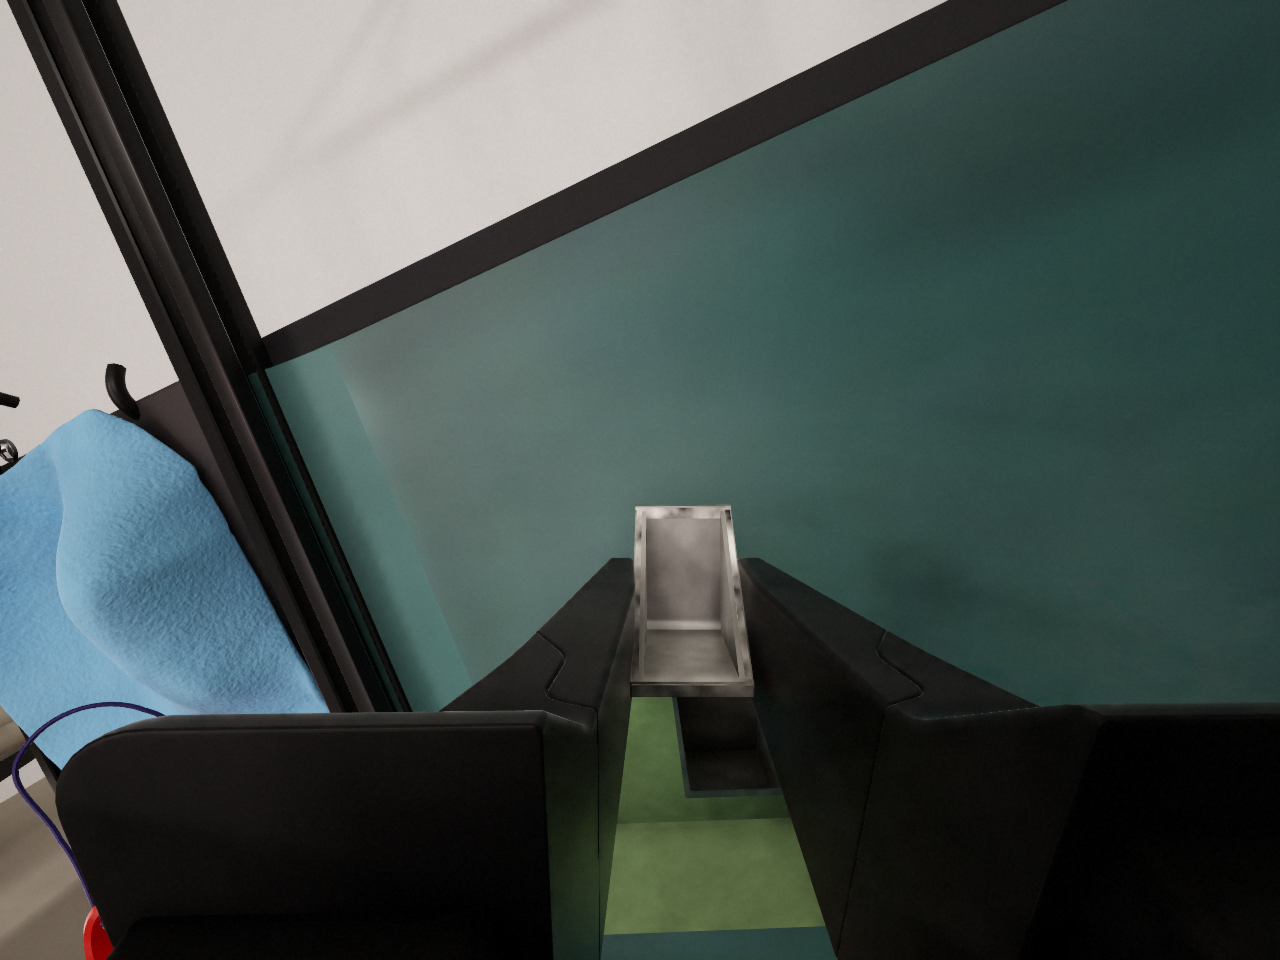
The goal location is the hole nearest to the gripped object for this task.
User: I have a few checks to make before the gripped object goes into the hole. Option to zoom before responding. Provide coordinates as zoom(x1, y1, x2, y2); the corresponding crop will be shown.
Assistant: zoom(250, 310, 900, 960)
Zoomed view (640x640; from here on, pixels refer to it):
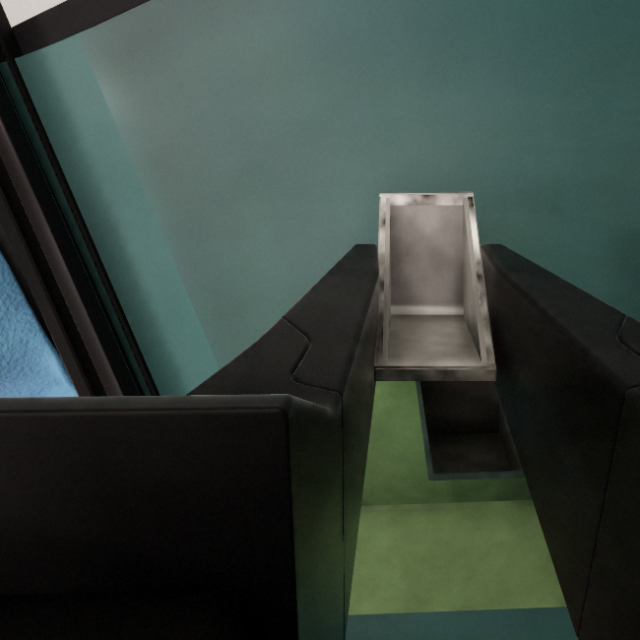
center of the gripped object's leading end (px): (430, 351)
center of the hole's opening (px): (471, 416)
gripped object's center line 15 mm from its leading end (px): (429, 266)
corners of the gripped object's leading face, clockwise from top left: (380, 326), (472, 326), (497, 384), (374, 384)
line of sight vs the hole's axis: 54.3°
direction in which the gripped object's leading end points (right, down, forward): [0.01, 1.00, 0.01]
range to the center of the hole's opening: 13.7 cm
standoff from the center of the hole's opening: 24.1 mm
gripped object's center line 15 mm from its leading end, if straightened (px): (430, 272)
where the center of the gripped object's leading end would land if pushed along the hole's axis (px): (430, 467)
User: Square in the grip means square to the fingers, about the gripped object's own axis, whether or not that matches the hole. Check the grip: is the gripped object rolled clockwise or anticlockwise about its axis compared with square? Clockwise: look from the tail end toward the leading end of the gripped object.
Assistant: clockwise
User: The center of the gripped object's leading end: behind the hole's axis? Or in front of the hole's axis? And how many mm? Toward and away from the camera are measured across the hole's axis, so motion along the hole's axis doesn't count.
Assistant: 15.8 mm in front
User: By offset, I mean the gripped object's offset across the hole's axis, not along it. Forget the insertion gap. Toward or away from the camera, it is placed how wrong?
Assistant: Too much toward the camera
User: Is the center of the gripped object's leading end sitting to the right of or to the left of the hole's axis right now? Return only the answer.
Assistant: left
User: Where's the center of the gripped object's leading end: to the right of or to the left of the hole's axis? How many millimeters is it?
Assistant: 7.9 mm left
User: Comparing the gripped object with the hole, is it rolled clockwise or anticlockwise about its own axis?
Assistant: clockwise
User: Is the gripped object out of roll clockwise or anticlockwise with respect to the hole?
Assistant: clockwise
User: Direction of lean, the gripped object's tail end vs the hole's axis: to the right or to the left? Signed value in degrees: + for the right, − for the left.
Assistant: -0.7
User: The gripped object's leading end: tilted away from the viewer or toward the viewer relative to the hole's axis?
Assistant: toward
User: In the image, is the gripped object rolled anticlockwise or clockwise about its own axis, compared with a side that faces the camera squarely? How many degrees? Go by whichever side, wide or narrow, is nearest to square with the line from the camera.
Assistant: 2.8° anticlockwise
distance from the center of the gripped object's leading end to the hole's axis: 17.7 mm
